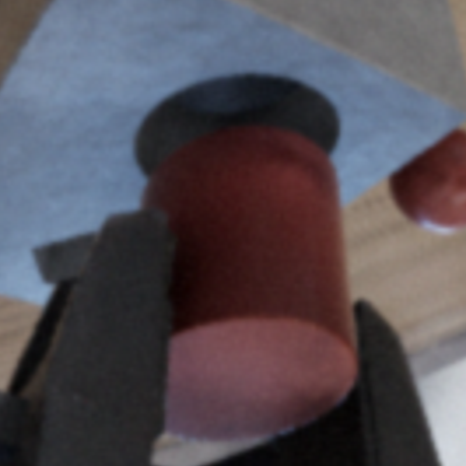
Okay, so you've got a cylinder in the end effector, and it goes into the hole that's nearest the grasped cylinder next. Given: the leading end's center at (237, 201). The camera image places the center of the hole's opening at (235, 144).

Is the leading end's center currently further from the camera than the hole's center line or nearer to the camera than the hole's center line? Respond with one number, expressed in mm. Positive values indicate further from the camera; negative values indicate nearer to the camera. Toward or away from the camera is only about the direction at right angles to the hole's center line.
7.0
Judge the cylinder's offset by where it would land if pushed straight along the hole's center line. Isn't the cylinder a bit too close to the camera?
No
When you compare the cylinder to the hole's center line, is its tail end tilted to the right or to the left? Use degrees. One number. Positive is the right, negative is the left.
1
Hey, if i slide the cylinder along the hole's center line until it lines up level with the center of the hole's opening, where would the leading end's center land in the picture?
(237, 165)
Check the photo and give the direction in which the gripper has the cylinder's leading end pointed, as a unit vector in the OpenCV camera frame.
[-0.01, -0.75, 0.66]
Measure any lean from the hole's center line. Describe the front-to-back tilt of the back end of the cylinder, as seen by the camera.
Leaning toward the camera
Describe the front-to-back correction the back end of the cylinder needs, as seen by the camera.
Leaning away from the camera
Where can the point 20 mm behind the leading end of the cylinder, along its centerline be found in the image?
(239, 286)
